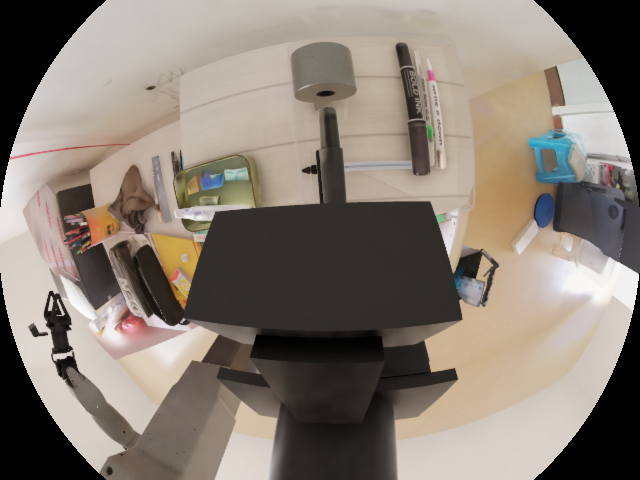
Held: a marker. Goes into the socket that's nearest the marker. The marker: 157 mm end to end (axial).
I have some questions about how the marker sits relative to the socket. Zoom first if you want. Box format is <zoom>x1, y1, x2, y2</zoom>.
<zoom>260, 50, 380, 170</zoom>
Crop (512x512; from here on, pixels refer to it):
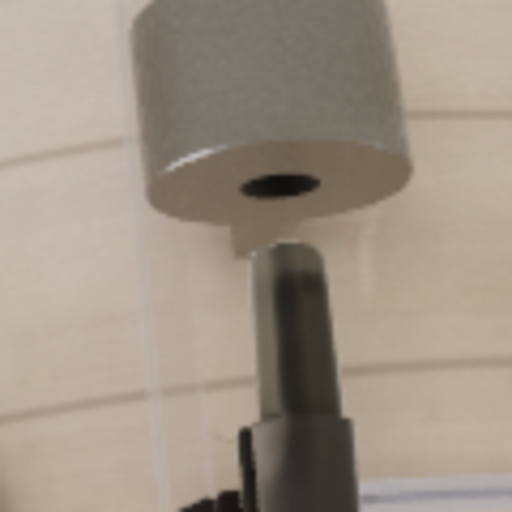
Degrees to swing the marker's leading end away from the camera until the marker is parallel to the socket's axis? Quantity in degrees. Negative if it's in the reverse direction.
-6
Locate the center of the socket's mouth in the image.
(279, 186)
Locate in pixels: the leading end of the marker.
(285, 249)
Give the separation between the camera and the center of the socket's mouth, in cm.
18.1 cm
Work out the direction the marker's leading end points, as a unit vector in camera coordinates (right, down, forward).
[-0.08, -0.97, -0.21]
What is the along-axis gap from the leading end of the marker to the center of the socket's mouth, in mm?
14.3 mm
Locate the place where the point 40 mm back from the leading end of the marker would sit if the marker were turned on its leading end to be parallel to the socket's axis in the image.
(309, 472)
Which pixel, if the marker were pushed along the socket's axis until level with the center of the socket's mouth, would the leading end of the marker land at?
(276, 174)
